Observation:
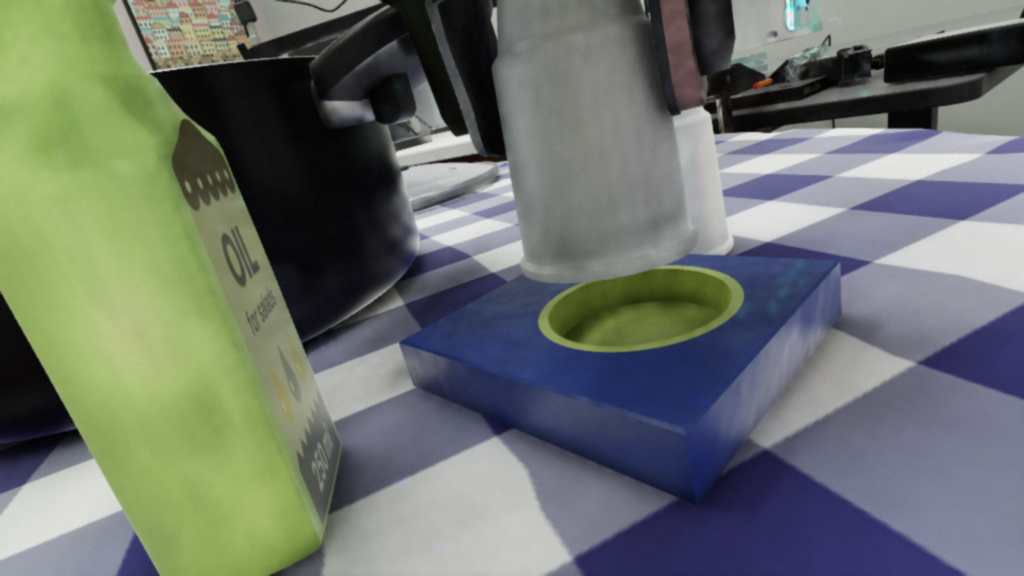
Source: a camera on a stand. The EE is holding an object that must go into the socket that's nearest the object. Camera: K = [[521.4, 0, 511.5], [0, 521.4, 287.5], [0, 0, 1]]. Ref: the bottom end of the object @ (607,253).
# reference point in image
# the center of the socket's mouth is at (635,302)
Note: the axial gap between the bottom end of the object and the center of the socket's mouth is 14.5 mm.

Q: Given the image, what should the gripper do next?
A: Tilt the object's back end 3° towards the camera, pivoting on its lower end. Move the object 5.0 mm right and 1.0 mm towards the camera. Then guide it straight in.
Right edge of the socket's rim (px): (729,286)
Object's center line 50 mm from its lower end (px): (572,51)
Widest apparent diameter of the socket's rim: 185 px
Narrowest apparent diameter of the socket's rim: 73 px
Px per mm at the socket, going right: 3.8
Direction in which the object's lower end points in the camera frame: [0.21, 0.94, 0.28]
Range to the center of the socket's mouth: 14.3 cm
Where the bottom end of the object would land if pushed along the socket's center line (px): (616,304)
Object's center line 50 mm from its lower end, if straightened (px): (569,50)
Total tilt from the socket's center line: 3°
